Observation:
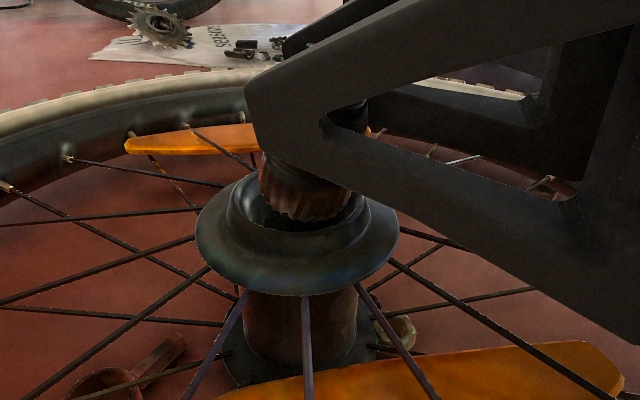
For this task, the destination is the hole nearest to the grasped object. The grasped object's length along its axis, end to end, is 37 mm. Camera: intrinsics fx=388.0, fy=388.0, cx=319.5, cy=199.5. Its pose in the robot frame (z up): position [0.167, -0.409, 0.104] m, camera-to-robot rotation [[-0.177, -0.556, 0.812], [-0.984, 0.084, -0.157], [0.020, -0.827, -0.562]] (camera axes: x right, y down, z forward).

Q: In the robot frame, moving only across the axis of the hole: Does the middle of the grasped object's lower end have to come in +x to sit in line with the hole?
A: Yes
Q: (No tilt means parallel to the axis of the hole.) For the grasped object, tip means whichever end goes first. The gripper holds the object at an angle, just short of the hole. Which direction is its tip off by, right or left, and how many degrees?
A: Left, 10 degrees
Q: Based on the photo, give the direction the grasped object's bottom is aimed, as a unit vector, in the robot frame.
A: [0.19, 0.15, -0.97]
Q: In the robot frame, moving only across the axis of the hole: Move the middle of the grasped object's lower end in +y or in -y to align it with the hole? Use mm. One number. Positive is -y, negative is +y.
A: 0
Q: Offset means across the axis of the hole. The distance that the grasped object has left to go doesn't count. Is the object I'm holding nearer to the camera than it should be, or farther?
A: It's nearer than it should be.
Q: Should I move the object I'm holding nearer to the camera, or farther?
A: I should move it farther.
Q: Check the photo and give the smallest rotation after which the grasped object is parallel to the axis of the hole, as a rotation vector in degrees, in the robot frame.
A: [-8, 11, 0]
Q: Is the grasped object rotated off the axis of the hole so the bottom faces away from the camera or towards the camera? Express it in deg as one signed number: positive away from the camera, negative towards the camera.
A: +10
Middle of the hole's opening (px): x=298, y=192
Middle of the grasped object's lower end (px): x=303, y=193
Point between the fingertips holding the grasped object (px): x=272, y=91
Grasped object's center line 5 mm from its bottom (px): x=306, y=179
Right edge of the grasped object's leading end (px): x=345, y=198
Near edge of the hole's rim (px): x=298, y=230
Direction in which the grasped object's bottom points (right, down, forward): [-0.20, 0.71, 0.68]
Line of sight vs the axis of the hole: 57°
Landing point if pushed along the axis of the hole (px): x=303, y=205
